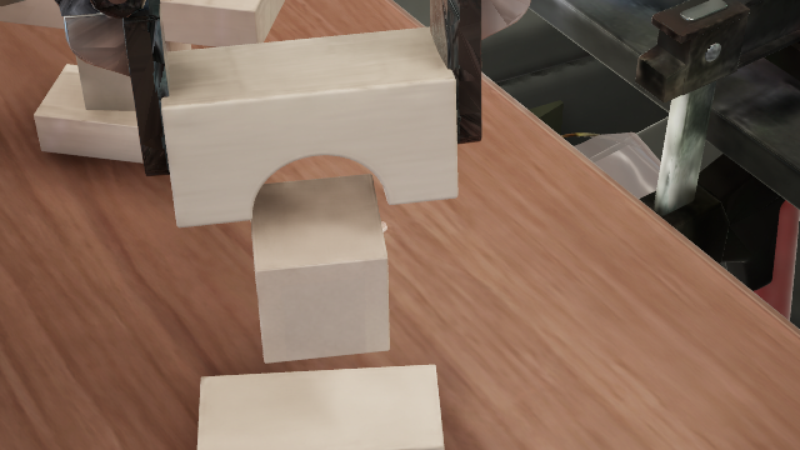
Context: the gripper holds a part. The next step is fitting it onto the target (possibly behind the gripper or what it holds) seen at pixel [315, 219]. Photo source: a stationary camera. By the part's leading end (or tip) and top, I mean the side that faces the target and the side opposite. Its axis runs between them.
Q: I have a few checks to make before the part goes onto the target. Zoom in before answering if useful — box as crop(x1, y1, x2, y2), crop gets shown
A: crop(80, 0, 470, 390)
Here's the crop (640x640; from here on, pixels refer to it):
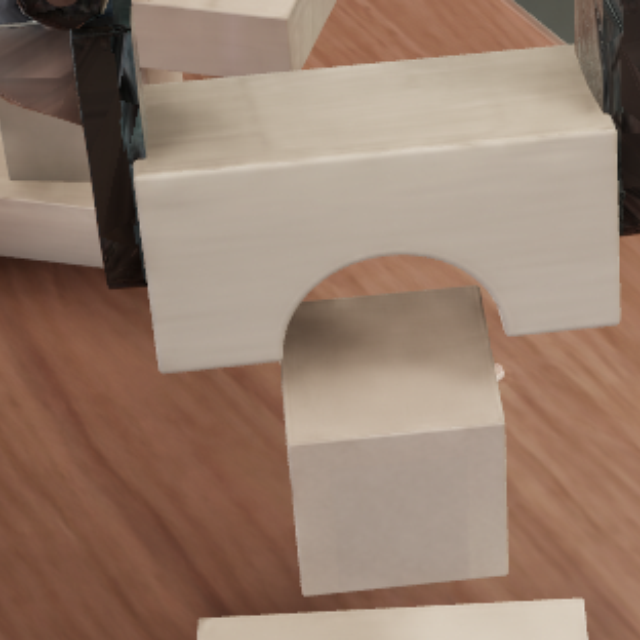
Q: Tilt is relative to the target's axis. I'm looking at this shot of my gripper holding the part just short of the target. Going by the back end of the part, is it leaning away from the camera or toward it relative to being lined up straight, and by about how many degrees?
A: Away from the camera, 11°
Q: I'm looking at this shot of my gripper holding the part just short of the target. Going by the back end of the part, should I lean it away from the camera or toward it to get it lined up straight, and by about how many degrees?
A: Toward the camera, 11°
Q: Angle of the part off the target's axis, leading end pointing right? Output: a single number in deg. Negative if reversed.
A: +1
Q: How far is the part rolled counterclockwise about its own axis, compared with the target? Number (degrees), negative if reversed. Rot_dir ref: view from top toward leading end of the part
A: +1
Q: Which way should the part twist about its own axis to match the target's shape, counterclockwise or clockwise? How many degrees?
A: clockwise, 1°
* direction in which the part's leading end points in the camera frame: [0.04, 0.86, 0.50]
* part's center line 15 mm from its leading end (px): [374, 200]
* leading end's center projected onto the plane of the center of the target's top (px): [384, 337]
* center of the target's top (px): [386, 360]
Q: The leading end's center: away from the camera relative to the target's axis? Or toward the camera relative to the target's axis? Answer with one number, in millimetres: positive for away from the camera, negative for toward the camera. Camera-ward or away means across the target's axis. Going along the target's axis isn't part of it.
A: +5
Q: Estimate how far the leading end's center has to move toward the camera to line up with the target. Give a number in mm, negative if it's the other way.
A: +5
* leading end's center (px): [382, 299]
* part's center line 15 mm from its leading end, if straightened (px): [376, 211]
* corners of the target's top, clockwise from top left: [272, 300], [481, 281], [508, 423], [284, 445]
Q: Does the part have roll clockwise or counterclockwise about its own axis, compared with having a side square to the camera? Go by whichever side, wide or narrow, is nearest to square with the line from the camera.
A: counterclockwise
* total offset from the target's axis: 5 mm
